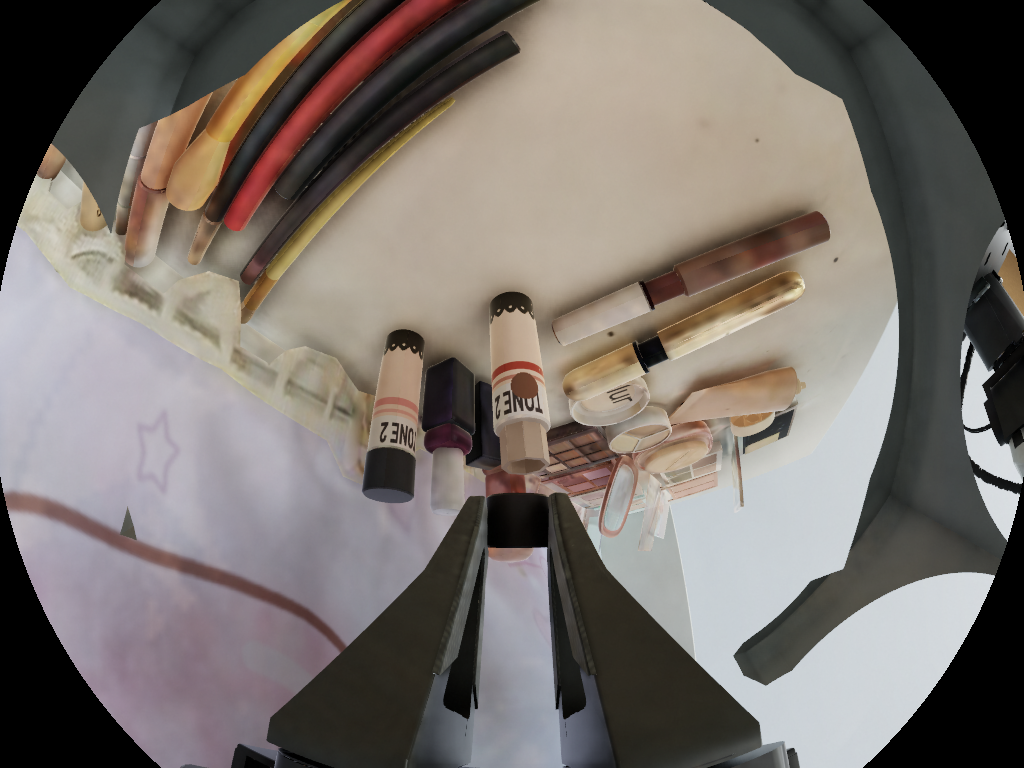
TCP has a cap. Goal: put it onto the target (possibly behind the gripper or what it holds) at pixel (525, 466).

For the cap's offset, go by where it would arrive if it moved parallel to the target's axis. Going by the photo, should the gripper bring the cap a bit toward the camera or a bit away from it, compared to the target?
A bit toward the camera, 2.6 mm.
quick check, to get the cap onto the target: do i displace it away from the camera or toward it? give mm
toward the camera, 2.6 mm
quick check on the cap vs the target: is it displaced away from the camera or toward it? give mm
away from the camera, 2.6 mm
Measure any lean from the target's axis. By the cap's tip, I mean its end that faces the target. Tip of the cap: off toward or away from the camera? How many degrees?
Toward, 9°
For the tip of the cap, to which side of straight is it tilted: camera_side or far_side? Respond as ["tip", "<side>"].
["tip", "camera_side"]
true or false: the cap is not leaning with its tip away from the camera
true
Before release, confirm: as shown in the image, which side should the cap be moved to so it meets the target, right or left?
Right
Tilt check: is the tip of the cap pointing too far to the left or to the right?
right
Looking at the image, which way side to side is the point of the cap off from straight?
Right
